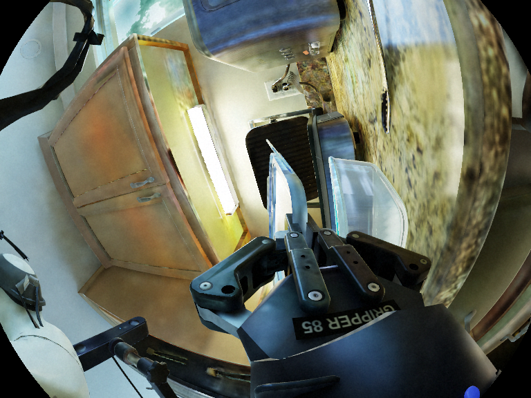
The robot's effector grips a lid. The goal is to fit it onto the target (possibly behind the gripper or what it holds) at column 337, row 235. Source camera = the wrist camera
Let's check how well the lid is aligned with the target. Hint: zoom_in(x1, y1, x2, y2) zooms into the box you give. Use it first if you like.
zoom_in(90, 110, 370, 390)
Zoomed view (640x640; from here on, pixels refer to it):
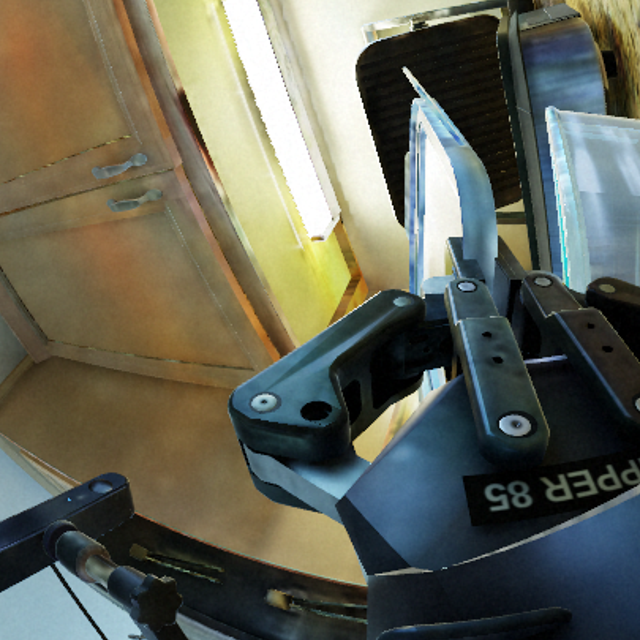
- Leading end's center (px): (446, 274)
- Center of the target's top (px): (565, 288)
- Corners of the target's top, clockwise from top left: (542, 94), (566, 243), (565, 304), (570, 499)
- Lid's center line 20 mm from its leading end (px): (409, 276)
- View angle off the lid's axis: 81°
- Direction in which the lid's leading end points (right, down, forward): [1.00, -0.03, 0.07]
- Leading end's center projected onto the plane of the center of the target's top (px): (563, 264)
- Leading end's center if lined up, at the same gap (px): (449, 297)

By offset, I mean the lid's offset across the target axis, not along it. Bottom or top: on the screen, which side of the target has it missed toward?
top

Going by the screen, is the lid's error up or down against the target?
The error is up on the screen.

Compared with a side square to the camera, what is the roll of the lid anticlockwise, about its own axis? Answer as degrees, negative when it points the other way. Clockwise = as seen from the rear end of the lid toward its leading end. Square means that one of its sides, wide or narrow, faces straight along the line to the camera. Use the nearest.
-33

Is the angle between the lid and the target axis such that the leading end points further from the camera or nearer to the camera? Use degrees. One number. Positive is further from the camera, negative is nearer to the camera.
23

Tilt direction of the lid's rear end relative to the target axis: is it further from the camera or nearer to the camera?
Nearer
